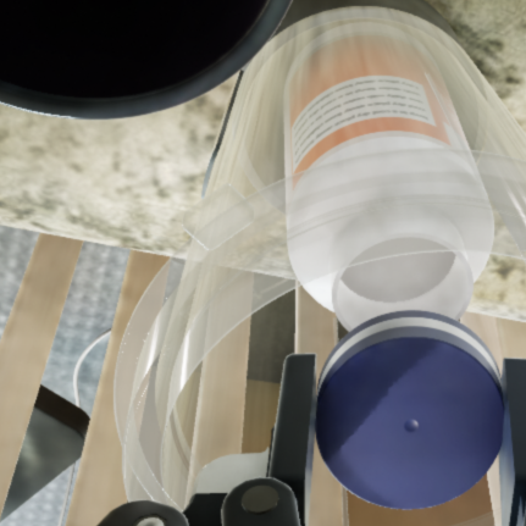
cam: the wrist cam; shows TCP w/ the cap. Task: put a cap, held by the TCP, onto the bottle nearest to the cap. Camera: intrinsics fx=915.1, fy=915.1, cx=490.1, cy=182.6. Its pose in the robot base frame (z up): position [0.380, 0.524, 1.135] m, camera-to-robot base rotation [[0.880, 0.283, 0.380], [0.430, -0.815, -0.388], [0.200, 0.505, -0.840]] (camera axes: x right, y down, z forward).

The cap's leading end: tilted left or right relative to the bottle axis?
Right

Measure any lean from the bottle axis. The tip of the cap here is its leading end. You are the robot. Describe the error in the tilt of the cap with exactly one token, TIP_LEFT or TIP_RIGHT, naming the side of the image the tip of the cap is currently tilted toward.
TIP_RIGHT

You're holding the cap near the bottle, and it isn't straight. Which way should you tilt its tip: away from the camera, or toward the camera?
toward

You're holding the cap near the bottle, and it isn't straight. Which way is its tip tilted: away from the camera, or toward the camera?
away

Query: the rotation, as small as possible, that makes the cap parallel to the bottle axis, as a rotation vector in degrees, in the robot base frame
[13, 13, 0]

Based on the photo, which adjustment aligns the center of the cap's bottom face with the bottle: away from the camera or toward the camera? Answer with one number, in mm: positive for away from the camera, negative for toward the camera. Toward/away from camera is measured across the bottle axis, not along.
-16.7

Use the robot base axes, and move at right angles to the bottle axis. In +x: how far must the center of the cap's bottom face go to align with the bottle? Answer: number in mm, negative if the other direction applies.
-6.4

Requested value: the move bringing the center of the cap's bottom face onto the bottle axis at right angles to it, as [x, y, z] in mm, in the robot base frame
[-6.4, 15.7, 0.0]

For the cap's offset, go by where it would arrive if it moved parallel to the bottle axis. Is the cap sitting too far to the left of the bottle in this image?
Yes

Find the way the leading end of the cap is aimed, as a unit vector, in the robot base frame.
[0.22, -0.23, -0.95]
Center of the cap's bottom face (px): x=410, y=395
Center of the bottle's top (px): x=403, y=291
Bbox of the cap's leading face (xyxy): [317, 309, 502, 477]
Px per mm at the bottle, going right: 4.5
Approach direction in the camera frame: [-0.20, -0.51, 0.84]
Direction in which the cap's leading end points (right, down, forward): [-0.10, -0.23, 0.97]
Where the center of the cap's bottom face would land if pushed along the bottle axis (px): x=402, y=350
